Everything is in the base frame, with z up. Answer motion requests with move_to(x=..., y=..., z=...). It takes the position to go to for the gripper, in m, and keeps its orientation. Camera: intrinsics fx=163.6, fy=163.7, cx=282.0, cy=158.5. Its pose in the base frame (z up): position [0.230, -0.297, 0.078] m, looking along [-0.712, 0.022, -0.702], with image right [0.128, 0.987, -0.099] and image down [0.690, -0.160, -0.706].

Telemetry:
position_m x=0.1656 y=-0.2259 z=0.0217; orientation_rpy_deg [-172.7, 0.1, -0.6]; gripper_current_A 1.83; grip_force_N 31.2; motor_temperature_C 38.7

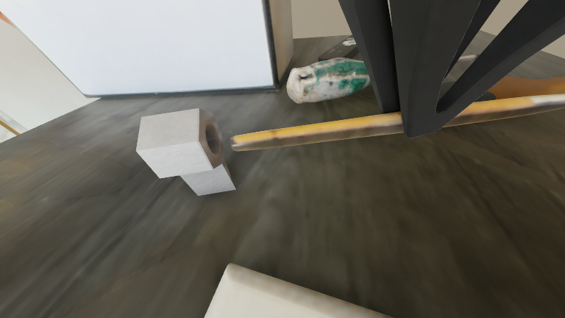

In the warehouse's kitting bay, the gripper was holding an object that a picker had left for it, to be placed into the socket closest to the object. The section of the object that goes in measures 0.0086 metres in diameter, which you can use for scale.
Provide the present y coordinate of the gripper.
-0.2259
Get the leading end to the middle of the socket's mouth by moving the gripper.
move_to(x=0.1680, y=-0.2324, z=0.0279)
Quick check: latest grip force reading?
31.2 N
